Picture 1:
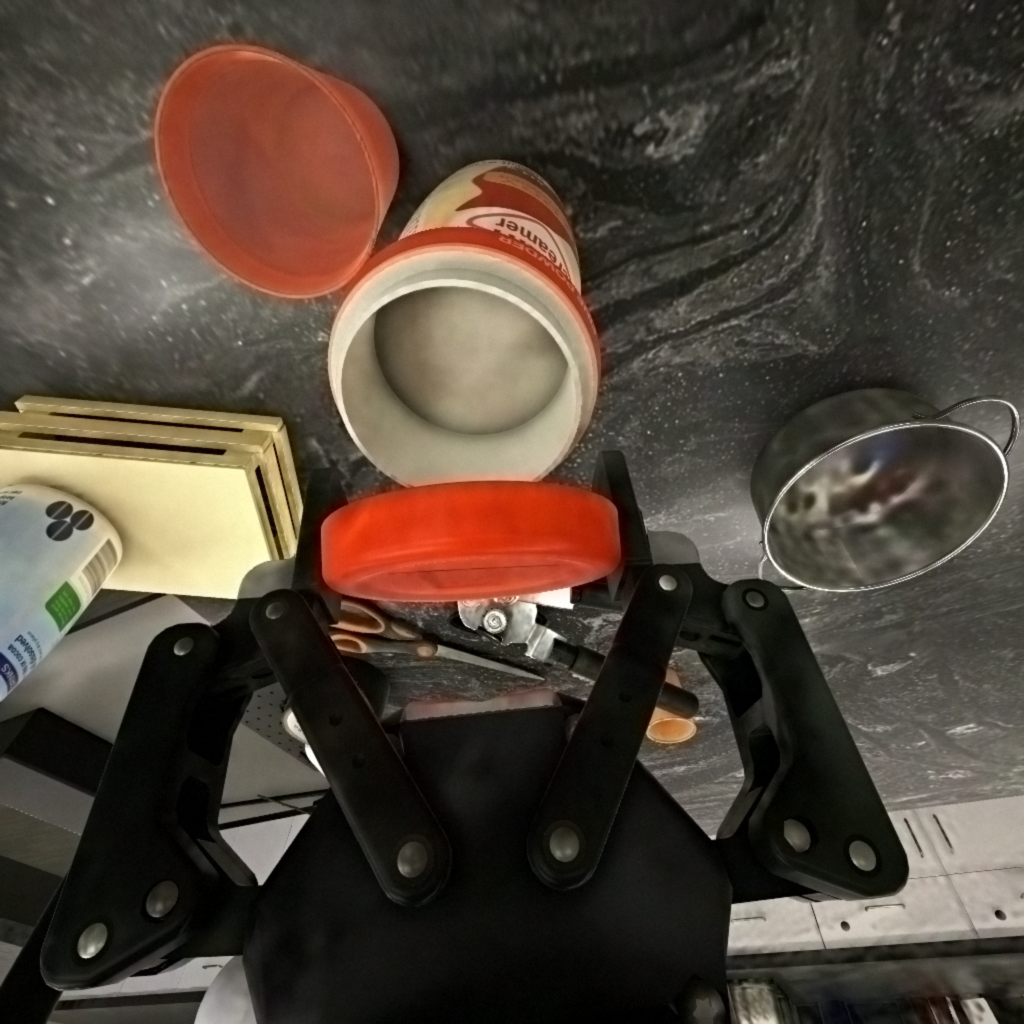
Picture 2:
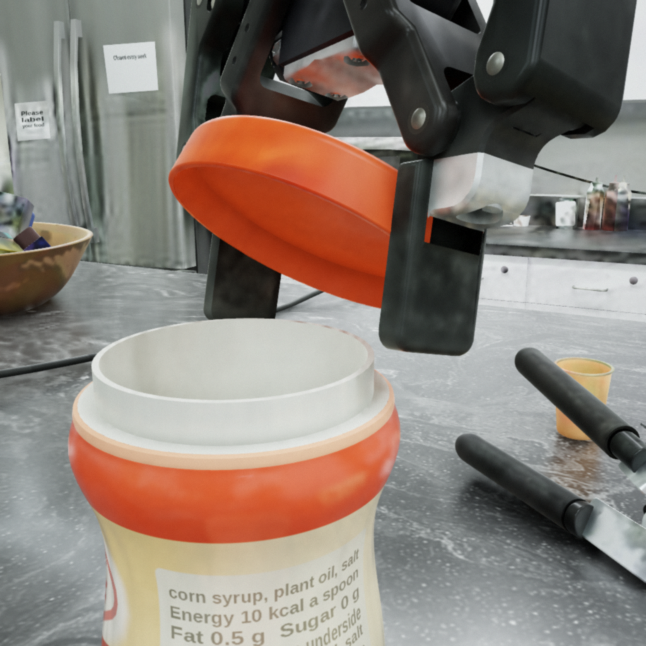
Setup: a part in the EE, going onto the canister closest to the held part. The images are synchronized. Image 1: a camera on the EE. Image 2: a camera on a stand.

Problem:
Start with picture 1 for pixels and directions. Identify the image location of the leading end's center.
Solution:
(473, 528)
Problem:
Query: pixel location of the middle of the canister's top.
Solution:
(458, 406)
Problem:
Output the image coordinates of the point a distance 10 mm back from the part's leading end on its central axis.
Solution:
(475, 566)
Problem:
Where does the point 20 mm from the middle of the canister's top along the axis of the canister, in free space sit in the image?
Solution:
(449, 449)
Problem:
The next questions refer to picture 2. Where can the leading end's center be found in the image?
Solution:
(306, 248)
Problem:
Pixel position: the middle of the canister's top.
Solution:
(236, 351)
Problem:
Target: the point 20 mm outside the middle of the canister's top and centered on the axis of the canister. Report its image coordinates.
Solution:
(233, 266)
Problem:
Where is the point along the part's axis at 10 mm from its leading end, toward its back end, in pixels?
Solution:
(322, 213)
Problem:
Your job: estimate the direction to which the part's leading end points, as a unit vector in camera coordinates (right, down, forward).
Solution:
[-0.39, 0.90, -0.19]
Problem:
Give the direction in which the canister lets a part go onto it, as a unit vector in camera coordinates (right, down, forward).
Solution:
[0.00, 0.97, 0.25]
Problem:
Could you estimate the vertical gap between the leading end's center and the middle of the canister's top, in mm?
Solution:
22 mm
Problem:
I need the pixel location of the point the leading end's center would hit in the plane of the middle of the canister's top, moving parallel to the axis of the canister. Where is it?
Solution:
(306, 332)
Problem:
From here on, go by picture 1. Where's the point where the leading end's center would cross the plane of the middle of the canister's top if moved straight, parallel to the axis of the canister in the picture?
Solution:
(480, 478)
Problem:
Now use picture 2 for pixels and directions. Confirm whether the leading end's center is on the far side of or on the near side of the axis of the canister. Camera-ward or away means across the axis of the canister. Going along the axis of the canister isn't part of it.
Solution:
Far side
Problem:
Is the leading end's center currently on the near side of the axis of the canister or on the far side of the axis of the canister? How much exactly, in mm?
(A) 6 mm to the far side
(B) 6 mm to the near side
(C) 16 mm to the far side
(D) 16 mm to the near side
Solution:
C
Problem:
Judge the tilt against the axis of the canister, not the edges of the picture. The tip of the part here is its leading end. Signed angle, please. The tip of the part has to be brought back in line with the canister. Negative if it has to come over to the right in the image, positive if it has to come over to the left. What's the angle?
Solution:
-25°
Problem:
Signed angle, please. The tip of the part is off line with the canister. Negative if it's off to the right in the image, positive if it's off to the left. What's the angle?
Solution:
25°
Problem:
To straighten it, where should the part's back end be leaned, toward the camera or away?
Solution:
It should be leaned toward the camera.
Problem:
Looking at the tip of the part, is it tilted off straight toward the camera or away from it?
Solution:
Toward
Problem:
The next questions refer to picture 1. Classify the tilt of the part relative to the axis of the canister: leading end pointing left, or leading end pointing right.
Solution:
Left
